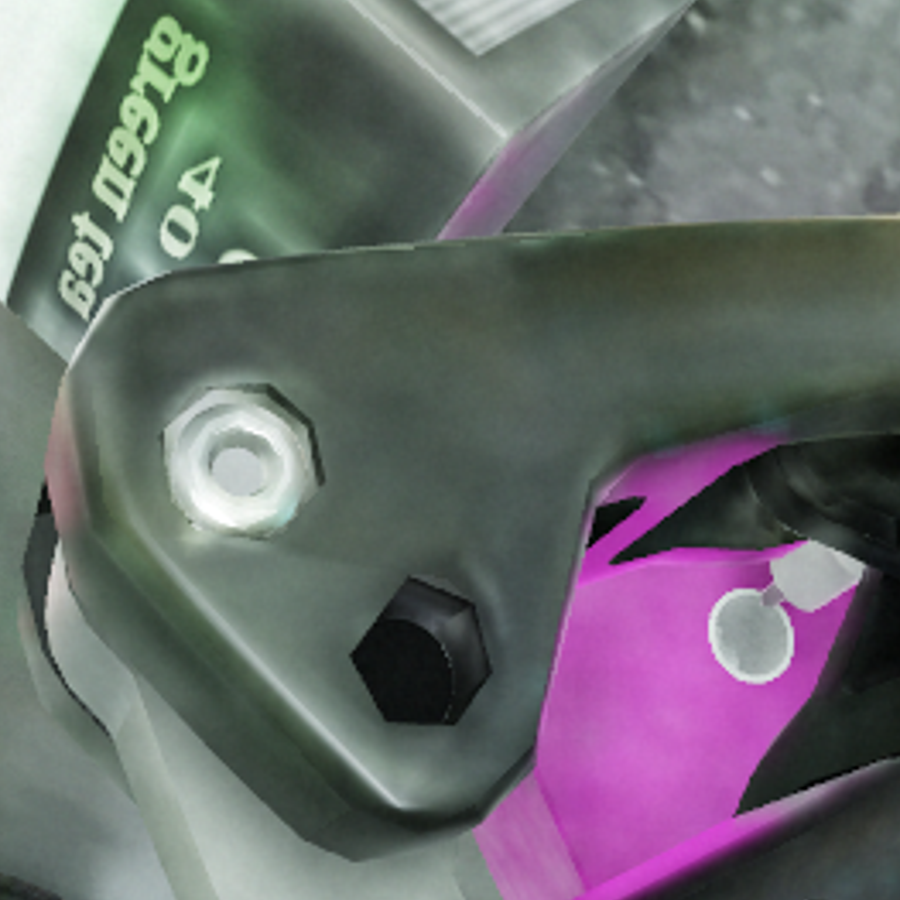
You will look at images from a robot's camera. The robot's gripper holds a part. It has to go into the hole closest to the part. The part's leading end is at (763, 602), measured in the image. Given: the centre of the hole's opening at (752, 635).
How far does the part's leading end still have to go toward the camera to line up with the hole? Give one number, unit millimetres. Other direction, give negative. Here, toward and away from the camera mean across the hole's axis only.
2

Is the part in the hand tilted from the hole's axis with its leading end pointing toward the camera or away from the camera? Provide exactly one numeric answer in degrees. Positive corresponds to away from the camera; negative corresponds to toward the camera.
-17

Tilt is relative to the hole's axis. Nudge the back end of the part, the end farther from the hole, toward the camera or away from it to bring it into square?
Toward the camera

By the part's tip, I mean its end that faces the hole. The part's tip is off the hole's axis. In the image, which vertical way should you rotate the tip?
Up

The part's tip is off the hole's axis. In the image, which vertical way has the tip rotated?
Down

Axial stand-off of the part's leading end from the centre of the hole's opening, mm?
2 mm

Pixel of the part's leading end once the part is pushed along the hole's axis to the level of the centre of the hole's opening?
(755, 606)

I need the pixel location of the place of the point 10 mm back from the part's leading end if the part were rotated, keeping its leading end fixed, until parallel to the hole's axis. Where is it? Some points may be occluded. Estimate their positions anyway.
(802, 582)
